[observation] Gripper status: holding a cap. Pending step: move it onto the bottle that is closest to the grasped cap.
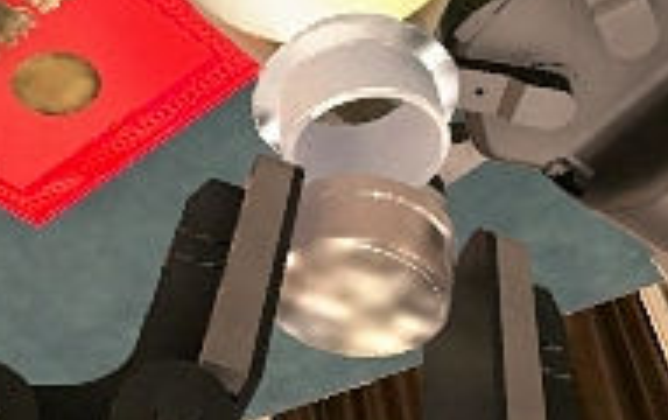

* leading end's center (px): (363, 238)
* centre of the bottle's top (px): (367, 153)
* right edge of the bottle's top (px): (451, 137)
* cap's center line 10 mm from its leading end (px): (356, 291)
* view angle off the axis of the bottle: 46°
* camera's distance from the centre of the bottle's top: 13.6 cm
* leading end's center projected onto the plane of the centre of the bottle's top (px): (358, 211)
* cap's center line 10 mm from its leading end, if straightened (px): (372, 292)

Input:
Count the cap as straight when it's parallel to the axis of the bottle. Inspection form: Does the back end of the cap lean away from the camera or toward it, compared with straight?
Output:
The back end leans 4° toward the camera.

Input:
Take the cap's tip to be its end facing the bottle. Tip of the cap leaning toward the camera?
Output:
No

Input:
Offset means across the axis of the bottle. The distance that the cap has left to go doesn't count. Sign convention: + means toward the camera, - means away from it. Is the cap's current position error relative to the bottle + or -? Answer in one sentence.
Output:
The error is -.

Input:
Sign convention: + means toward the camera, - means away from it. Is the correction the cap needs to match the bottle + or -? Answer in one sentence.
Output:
The correction is +.

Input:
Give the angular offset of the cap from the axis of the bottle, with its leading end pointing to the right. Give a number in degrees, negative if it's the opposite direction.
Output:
13

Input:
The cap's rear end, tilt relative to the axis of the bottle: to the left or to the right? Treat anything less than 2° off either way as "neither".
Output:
left
